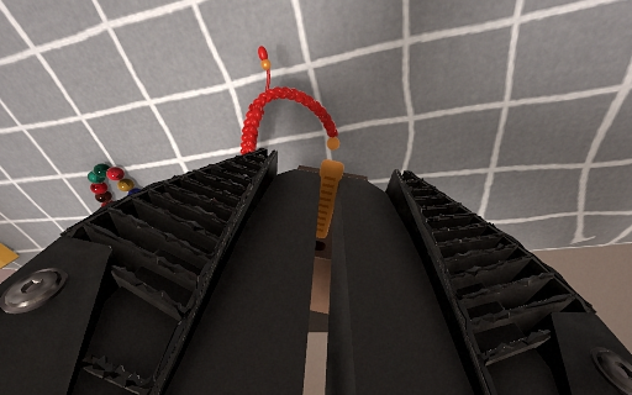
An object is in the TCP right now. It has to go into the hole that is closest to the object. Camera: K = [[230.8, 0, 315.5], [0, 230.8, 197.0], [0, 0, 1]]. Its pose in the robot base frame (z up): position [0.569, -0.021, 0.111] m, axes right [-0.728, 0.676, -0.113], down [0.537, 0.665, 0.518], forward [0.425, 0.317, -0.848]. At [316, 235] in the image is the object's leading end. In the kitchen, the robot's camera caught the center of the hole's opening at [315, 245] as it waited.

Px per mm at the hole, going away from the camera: 1.8
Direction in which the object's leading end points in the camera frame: [-0.17, 0.83, 0.53]
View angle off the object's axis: 49°
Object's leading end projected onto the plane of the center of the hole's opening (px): [314, 249]
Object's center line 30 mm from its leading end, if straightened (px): [327, 161]

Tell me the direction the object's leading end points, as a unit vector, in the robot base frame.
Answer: [0.79, 0.61, 0.00]

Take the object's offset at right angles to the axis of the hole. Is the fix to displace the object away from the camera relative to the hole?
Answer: Yes

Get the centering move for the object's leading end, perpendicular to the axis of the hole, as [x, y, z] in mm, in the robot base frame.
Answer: [0.1, -0.1, -2.3]

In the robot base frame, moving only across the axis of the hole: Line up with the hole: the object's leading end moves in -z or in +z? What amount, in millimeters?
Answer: -z, 2.3 mm

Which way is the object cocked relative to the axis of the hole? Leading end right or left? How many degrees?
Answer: Left, 4°

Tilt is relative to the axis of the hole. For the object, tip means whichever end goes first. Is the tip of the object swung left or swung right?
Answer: It's swung left.

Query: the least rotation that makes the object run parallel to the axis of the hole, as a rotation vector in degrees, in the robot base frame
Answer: [0, 0, 3]
